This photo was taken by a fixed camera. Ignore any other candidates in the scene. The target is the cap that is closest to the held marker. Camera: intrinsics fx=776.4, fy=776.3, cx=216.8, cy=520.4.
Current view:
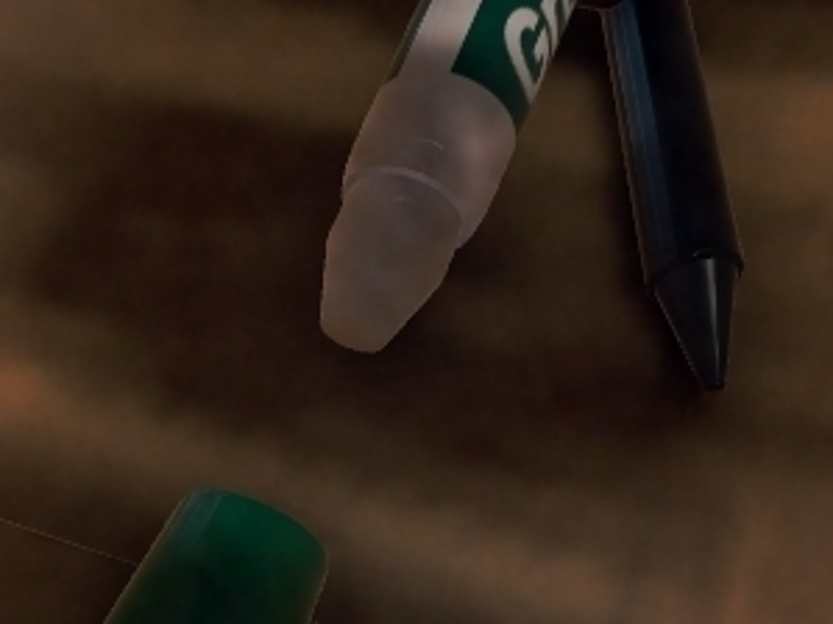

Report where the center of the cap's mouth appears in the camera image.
(255, 533)

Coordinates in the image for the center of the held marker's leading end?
(351, 333)

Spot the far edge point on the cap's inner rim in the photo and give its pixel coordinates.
(244, 555)

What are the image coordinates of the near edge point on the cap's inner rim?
(267, 507)

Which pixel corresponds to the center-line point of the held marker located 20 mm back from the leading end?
(415, 189)

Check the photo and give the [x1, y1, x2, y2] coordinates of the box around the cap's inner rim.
[189, 492, 323, 570]

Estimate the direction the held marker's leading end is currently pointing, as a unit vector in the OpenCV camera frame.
[-0.41, 0.90, -0.14]

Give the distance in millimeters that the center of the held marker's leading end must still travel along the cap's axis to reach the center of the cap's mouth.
28.7 mm

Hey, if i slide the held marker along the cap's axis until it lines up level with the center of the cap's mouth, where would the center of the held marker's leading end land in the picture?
(251, 541)

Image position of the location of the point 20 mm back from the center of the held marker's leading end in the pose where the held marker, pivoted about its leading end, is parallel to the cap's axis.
(409, 214)

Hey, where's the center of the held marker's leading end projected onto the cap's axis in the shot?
(358, 320)

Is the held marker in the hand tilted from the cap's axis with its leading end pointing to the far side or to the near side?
Far side

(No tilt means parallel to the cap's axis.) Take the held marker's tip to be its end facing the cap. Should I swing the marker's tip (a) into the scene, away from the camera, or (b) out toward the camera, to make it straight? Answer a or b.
b

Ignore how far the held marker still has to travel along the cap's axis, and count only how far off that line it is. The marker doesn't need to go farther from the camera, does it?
No, it doesn't.

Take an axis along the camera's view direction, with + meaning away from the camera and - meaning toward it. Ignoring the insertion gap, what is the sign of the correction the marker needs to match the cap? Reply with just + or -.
-
